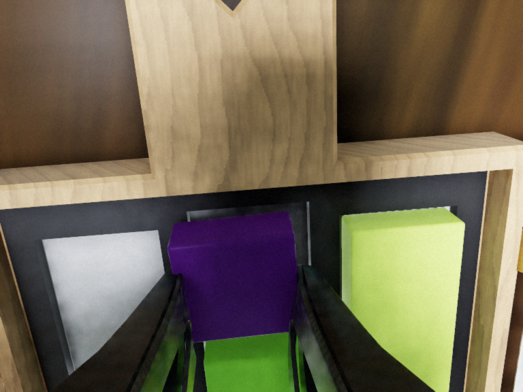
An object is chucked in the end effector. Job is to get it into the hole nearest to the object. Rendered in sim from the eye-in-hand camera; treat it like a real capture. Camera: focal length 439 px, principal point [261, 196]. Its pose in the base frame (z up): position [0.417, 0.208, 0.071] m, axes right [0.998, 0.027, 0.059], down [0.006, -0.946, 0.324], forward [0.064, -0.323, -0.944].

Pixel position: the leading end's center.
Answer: [237, 264]

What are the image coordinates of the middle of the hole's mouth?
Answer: [252, 261]

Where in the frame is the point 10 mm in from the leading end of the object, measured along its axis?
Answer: [238, 289]

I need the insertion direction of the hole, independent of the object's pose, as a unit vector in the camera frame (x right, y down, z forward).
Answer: [-0.06, -0.32, 0.94]

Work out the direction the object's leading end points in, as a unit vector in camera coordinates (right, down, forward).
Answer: [-0.05, -0.43, 0.90]

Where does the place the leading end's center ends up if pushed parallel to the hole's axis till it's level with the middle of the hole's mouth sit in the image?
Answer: [237, 260]

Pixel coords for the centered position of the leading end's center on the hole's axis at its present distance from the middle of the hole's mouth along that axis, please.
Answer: [252, 265]

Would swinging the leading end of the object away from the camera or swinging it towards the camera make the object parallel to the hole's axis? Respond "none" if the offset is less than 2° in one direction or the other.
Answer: Away

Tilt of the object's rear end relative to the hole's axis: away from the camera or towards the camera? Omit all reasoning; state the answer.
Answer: Away

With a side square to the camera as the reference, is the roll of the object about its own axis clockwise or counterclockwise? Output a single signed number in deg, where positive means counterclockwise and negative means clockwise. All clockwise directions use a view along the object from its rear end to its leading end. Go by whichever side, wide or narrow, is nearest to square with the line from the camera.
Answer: 7

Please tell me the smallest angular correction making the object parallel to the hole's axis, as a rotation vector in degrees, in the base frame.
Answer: [-7, 0, 0]

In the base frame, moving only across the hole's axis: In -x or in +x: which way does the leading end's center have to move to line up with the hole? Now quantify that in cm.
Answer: +x, 0.37 cm

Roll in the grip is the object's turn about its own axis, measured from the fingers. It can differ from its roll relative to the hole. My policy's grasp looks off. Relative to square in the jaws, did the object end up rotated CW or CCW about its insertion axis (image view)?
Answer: CCW

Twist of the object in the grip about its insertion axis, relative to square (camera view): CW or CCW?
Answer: CCW

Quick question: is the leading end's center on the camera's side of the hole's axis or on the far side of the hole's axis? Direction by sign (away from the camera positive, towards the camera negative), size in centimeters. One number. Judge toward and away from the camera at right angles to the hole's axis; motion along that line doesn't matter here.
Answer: -0.06

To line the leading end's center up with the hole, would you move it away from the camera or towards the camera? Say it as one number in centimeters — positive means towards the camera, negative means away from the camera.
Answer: -0.06

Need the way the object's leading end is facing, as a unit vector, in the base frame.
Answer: [0.00, 0.11, -0.99]

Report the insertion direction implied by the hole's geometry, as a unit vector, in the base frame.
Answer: [0.00, 0.00, -1.00]

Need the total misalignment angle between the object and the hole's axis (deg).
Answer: 7°
